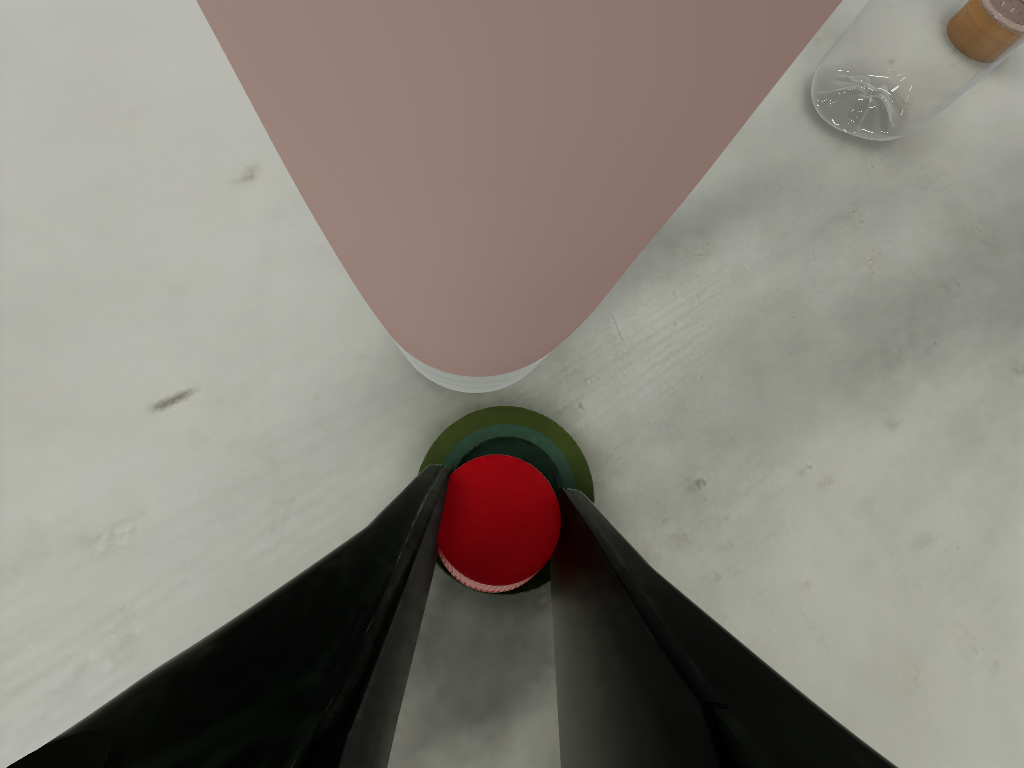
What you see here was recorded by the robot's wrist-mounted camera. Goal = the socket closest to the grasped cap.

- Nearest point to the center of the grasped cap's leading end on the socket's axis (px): (510, 496)
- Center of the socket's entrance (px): (507, 495)
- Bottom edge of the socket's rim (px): (506, 558)
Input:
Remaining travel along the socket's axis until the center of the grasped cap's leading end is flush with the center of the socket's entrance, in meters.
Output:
Unclear when looking along the axis: probably 0.0040 to 0.0170 m. A look from the side would help.
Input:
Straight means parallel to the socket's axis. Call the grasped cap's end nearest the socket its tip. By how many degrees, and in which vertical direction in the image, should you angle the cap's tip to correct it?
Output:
21° up
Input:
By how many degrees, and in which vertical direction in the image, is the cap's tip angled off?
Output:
21° down
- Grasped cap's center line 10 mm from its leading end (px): (498, 513)
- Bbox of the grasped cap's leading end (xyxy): [434, 468, 552, 592]
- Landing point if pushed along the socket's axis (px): (492, 520)
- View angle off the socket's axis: 6°
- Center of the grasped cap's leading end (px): (494, 524)
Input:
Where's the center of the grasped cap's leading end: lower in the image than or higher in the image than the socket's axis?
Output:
Lower
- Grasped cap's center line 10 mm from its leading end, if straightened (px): (497, 529)
